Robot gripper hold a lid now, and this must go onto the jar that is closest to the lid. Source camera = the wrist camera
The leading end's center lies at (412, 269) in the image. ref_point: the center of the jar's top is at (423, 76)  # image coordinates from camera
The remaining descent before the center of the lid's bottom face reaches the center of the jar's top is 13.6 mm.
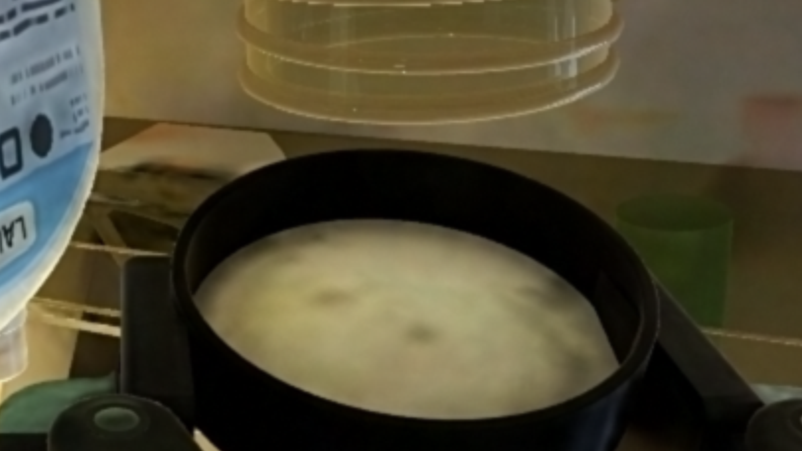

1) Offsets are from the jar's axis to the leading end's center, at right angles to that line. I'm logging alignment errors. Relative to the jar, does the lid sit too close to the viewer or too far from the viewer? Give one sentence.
It sits too close to the viewer.

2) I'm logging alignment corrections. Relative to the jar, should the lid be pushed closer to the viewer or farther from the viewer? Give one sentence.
It should be pushed farther from the viewer.

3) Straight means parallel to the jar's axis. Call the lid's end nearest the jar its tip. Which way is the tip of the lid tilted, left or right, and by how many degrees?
Right, 9 degrees

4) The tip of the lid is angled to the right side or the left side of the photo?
It is angled to the right side.

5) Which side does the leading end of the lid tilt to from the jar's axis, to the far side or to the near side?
Near side
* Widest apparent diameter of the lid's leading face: 492 px
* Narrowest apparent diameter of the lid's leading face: 274 px
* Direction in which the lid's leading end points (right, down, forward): [0.03, -0.77, -0.63]
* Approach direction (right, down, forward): [-0.09, -0.90, -0.43]
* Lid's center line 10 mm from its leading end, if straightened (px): (413, 354)
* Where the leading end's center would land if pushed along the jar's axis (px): (411, 145)
